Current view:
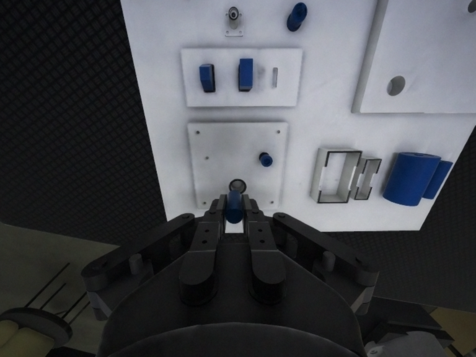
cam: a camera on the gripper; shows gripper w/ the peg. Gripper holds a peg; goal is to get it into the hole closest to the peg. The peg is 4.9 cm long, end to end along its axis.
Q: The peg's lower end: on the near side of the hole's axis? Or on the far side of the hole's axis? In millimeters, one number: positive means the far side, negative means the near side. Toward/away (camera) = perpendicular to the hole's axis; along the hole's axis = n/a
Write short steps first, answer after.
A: Leading end at (234, 195), hole at (237, 187)
Gap along the axis ≈ 13.8 mm
Pushed straight in, it lands at (234, 190)
Its miss has a component of 3.8 px to the far side
Scale that way ≈ 0.71 px/mm
Offset = 3.8 / 0.71 = 5.4 mm
Answer: 5.4

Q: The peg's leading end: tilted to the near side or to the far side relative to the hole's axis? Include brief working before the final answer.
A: If it were straight, the peg would be seen about 28° from end-on
It's seen about 22° from end-on
Its rear end leans 28 - 22 = 6° to the near side, so its leading end points to the far side
Answer: far side

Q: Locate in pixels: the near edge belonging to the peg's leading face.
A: (234, 189)

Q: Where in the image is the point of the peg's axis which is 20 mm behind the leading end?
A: (234, 202)

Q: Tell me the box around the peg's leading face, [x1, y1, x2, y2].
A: [227, 189, 240, 201]

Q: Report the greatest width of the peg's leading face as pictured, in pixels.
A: 13

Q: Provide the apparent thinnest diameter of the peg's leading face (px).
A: 12

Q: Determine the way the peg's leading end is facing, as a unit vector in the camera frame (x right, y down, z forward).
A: [-0.02, -0.26, 0.97]

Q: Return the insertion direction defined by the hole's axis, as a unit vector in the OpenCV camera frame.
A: [-0.01, -0.36, 0.93]

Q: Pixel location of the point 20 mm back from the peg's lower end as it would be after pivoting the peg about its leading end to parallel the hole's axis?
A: (234, 204)
